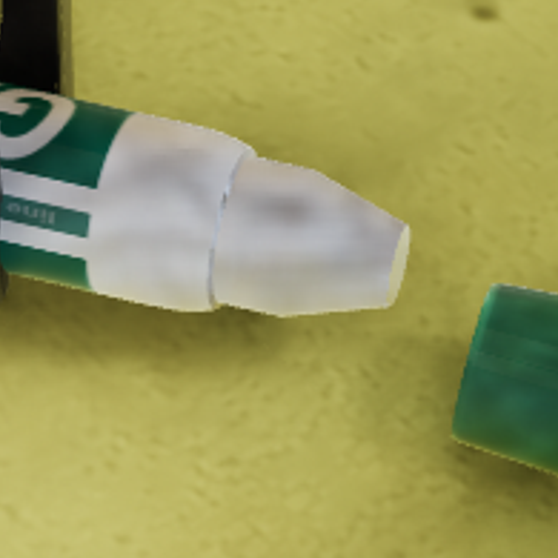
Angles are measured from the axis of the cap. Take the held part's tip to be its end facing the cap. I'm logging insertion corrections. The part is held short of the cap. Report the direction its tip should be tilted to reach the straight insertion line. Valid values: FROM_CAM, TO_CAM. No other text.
FROM_CAM
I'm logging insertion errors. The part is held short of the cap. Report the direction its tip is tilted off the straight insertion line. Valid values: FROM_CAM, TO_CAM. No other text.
TO_CAM
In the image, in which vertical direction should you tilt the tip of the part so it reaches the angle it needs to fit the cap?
Down
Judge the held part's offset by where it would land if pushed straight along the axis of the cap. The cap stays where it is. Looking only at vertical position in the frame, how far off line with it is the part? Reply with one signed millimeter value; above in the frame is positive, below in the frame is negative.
+7.0 mm
